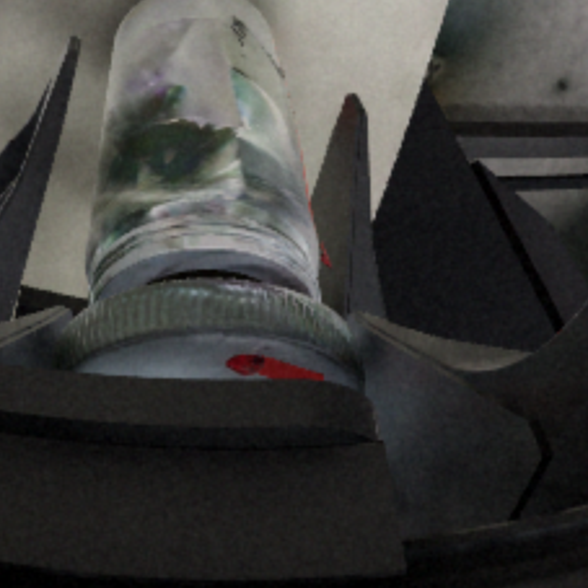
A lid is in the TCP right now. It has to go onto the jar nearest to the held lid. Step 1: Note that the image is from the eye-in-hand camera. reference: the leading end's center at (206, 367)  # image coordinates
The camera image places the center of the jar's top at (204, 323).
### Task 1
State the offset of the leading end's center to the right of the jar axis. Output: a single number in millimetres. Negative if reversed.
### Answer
-0.2

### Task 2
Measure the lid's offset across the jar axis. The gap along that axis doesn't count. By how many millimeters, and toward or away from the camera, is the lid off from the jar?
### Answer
9.5 mm toward the camera.

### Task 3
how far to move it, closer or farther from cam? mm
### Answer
farther, 9.5 mm

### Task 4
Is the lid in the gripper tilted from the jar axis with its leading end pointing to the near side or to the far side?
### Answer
near side

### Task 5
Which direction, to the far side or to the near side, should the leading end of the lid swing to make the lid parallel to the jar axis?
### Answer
far side

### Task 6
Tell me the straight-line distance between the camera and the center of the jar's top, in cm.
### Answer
17.5 cm

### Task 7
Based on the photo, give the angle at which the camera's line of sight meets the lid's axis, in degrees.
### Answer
55°

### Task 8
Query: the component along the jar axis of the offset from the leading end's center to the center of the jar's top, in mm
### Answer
19.2 mm

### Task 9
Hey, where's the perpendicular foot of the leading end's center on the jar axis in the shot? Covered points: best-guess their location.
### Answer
(208, 396)

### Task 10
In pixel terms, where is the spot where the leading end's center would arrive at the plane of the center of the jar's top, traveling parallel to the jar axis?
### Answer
(202, 293)
